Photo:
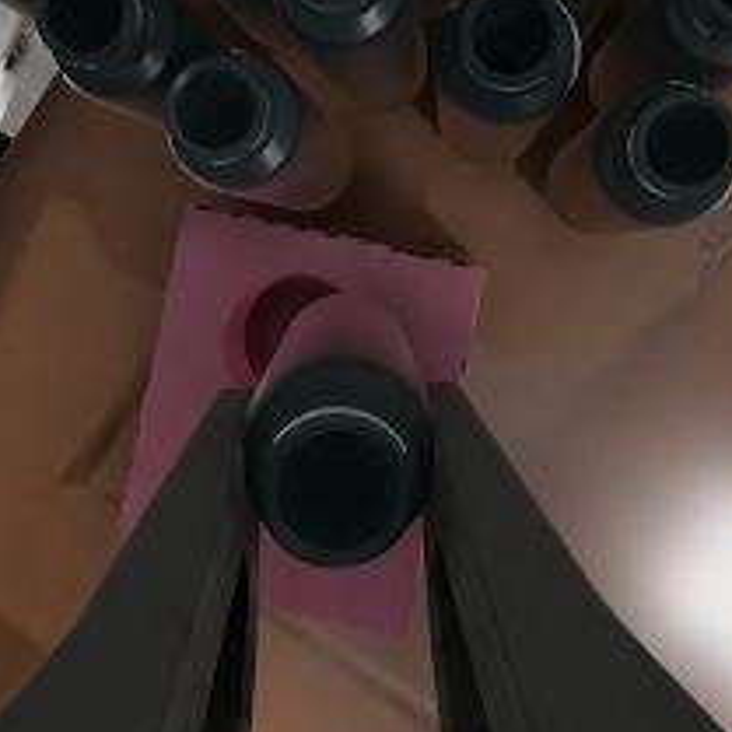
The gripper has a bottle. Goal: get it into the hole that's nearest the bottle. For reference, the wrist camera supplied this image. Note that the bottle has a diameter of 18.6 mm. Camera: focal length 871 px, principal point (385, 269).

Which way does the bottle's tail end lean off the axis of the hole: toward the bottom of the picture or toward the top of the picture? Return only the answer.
down
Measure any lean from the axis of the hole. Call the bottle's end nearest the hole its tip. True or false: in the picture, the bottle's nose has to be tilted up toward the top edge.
False
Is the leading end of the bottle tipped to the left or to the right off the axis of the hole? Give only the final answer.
left
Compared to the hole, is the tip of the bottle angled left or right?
Left.
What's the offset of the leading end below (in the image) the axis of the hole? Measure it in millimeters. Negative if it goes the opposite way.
0.7
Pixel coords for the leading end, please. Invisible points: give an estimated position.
(345, 354)
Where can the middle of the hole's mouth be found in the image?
(294, 347)
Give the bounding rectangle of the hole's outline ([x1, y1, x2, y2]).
[222, 274, 368, 420]
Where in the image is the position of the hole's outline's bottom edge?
(295, 421)
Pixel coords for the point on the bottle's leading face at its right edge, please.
(407, 354)
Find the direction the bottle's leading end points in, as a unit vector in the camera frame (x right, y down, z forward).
[-0.04, -0.07, 1.00]
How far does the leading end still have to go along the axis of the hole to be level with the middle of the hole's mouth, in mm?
Hard to tell when looking along the axis: roughly 0 to 5 mm. A look from the side would help.
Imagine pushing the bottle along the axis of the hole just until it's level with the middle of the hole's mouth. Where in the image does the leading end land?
(347, 352)
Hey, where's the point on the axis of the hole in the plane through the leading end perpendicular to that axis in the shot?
(291, 349)
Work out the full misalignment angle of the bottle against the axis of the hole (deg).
7°
